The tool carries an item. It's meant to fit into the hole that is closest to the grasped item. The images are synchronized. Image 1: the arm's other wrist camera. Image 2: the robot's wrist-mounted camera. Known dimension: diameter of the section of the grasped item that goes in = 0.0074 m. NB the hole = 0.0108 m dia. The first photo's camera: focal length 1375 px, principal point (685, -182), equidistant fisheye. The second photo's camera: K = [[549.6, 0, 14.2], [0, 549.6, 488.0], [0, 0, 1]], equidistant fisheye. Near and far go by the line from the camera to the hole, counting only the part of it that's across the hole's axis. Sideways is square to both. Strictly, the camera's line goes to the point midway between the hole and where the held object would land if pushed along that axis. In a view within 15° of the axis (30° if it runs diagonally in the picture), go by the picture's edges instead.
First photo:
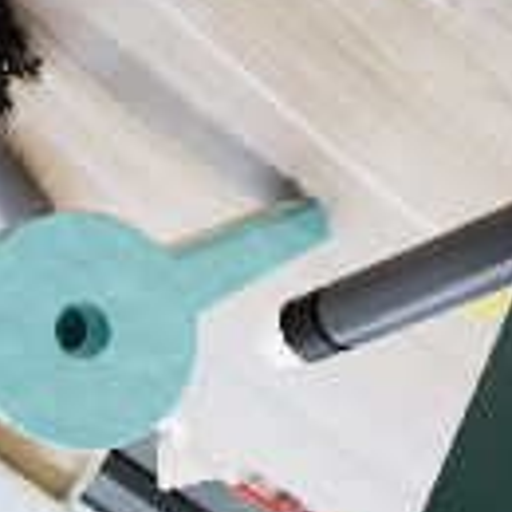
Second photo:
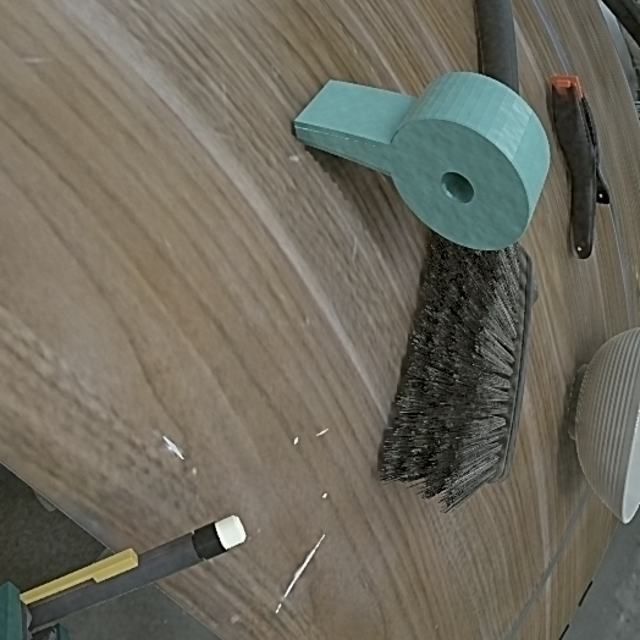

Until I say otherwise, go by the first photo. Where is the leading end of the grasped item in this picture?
(273, 342)
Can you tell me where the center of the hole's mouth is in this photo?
(82, 330)
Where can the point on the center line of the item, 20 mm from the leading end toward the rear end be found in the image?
(404, 289)
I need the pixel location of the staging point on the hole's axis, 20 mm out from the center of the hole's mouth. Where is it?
(105, 334)
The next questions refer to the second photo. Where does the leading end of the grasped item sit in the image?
(241, 526)
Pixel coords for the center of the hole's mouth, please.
(457, 187)
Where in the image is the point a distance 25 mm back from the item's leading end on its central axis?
(142, 570)
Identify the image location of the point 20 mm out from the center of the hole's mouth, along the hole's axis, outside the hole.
(434, 228)
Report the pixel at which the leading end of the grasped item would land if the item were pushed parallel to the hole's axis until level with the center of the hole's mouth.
(460, 195)
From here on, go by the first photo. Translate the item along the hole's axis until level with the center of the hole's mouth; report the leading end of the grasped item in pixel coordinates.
(71, 320)
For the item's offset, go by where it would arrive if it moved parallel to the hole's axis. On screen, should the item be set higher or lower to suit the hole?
lower
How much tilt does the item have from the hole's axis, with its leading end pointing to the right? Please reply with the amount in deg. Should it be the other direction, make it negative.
-23
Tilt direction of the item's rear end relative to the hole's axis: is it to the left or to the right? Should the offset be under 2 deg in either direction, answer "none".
right
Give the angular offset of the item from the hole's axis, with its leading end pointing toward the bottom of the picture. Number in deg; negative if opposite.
19
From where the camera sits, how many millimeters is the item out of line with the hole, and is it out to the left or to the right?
2.3 mm, to the left
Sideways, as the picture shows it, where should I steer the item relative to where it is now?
Further right
